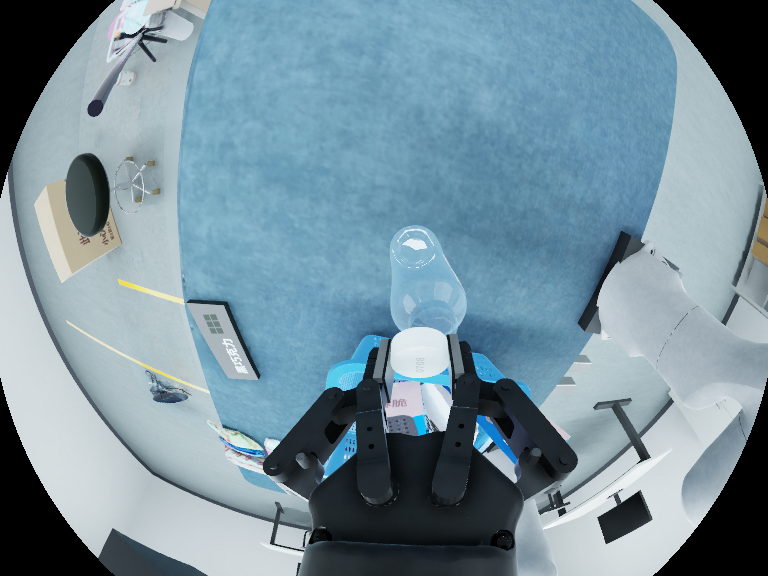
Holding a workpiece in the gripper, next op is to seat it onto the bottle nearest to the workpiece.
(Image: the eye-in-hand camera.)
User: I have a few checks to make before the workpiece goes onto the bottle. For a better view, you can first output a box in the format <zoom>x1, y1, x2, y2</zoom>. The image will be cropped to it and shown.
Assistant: <zoom>340, 280, 470, 410</zoom>
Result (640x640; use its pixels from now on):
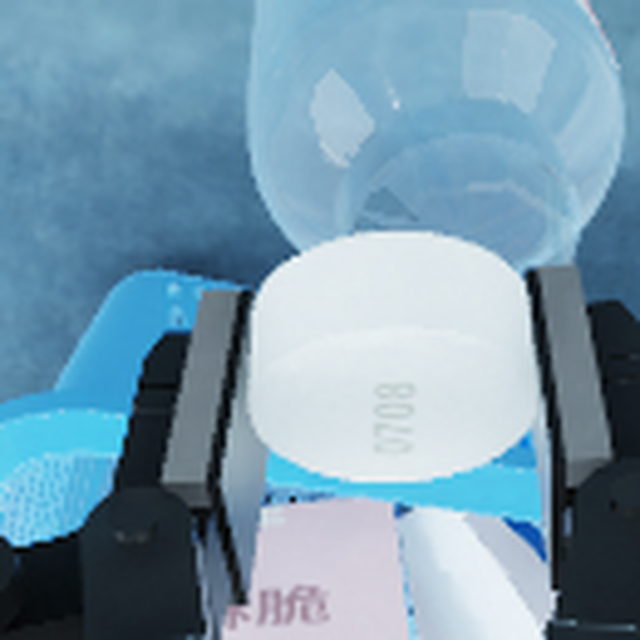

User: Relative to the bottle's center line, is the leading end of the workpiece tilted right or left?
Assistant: right

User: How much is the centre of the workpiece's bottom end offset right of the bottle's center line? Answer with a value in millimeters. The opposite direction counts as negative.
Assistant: -11.2

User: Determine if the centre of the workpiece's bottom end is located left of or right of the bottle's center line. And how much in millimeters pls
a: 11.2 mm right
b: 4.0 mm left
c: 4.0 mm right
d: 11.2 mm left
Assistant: d

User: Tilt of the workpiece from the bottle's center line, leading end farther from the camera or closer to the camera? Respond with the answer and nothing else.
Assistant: closer

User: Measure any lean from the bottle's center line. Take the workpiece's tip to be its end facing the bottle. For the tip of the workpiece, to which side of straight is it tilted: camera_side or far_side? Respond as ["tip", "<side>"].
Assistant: ["tip", "camera_side"]

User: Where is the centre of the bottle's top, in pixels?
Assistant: [470, 270]

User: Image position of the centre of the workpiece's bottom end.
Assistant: [391, 310]

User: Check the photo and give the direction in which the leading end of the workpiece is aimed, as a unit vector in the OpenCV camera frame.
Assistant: [0.06, -0.69, 0.72]

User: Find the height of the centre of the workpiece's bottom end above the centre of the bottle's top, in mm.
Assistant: 7.4

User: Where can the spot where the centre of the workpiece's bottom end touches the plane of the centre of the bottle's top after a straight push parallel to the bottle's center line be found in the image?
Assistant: [386, 275]

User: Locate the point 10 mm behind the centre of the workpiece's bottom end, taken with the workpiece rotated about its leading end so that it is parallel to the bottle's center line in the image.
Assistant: [398, 361]

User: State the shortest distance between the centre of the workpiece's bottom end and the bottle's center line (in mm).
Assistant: 11.4
